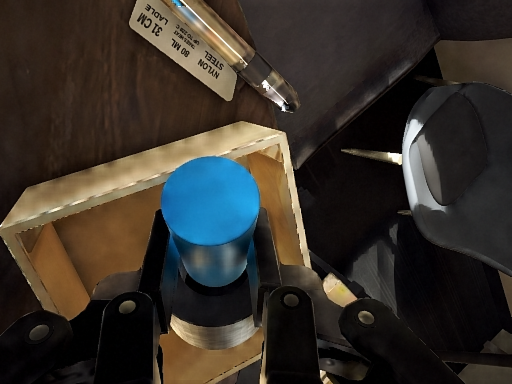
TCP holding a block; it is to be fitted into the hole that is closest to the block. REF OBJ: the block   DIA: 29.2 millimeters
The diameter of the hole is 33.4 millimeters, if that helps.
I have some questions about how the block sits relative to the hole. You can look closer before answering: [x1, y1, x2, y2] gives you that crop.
[90, 90, 350, 350]
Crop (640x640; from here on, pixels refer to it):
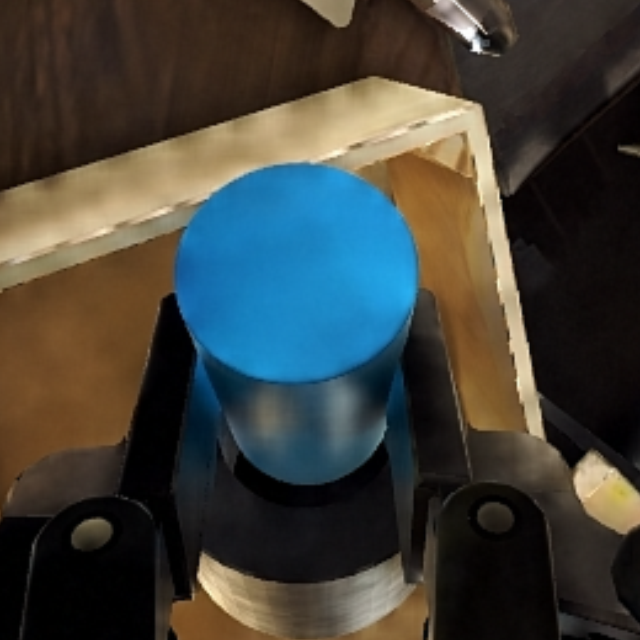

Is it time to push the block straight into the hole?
Not yet. Tilt the block's rear end 10.5 deg away from the camera, pivoting on its leading end. Then push it straight in.

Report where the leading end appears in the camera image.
(310, 404)

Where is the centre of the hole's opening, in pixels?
(308, 420)

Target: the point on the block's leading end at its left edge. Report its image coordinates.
(228, 411)

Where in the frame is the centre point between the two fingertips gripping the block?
(305, 336)

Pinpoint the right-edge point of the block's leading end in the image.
(389, 396)

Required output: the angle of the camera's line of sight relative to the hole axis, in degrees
25.4 deg

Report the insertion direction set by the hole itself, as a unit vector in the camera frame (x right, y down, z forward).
[-0.06, 0.60, 0.80]

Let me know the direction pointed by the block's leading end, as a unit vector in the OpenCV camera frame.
[-0.08, 0.44, 0.89]

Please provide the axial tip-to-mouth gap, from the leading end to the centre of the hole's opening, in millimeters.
6.4 mm

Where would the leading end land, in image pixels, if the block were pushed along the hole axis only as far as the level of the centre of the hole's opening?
(311, 419)

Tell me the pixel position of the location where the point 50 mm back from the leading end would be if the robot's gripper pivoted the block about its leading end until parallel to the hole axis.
(298, 237)
